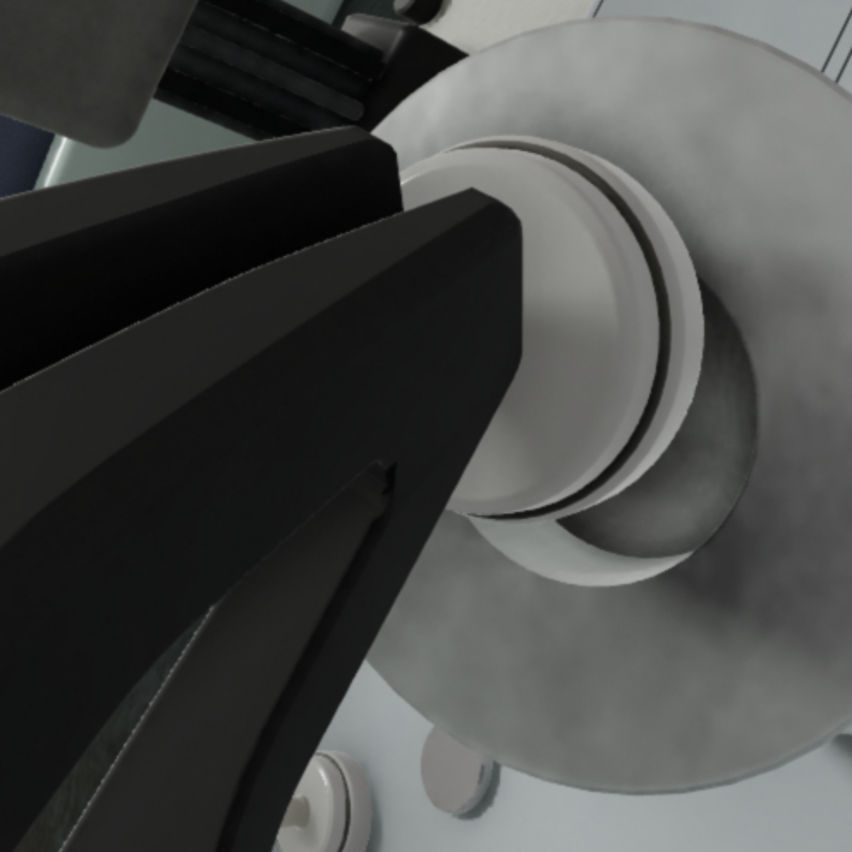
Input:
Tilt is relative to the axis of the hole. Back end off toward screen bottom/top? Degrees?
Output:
Toward screen bottom, 3°
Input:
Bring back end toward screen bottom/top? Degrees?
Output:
Toward screen top, 3°
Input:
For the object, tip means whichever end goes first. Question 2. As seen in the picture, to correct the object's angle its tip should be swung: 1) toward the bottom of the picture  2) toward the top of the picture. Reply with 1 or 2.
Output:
1
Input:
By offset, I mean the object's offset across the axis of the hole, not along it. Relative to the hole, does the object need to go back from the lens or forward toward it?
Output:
Forward toward the lens, 2 mm.
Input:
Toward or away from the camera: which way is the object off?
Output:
Away from the camera
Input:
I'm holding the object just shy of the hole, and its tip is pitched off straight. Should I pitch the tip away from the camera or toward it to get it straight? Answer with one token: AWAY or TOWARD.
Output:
AWAY
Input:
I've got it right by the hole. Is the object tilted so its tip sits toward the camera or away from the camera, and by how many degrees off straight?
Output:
Tip toward the camera, 2°
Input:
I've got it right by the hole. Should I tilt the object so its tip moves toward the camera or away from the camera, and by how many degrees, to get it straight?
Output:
Tip away from the camera, 2°
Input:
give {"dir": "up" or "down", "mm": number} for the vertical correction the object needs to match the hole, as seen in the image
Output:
{"dir": "down", "mm": 7}
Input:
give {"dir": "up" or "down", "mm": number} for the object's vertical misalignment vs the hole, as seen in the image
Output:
{"dir": "up", "mm": 7}
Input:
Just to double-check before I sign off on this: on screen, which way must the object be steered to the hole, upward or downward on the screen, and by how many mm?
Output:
Downward, 7 mm
